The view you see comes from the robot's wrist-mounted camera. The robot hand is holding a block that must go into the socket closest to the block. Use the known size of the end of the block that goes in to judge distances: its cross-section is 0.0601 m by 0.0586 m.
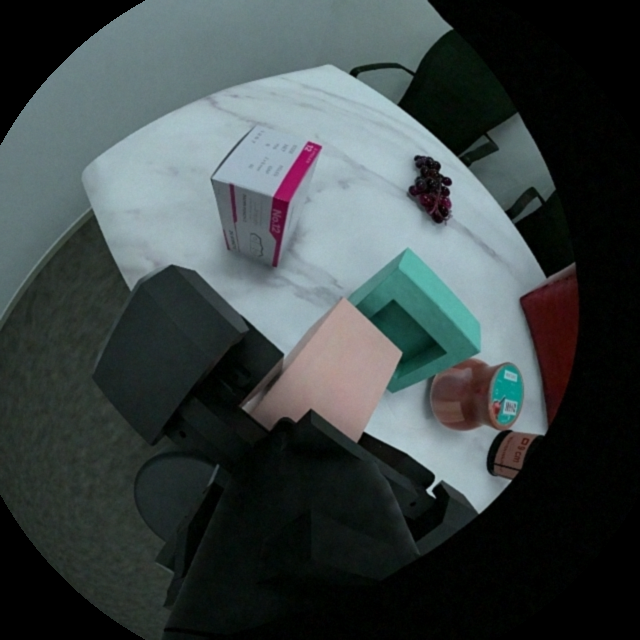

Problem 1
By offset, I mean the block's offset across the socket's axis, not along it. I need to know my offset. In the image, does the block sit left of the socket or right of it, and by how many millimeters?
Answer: Left of it, 32.3 mm

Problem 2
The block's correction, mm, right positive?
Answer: 32.3 mm

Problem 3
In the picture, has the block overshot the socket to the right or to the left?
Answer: It has overshot to the left.

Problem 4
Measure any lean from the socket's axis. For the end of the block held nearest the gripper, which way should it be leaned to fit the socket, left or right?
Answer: right

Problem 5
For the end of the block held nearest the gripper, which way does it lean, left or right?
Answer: left

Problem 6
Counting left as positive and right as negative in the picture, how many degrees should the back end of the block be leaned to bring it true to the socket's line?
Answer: -3°

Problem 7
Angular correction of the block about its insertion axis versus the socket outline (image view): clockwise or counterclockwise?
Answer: counterclockwise

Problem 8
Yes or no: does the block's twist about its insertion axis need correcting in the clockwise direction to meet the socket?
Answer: No

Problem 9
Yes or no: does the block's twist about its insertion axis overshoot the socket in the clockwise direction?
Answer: Yes

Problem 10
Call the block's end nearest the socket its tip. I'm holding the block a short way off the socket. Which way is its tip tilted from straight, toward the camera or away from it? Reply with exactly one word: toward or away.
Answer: toward

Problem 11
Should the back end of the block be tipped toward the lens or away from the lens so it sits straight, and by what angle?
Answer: Toward the lens, 6°
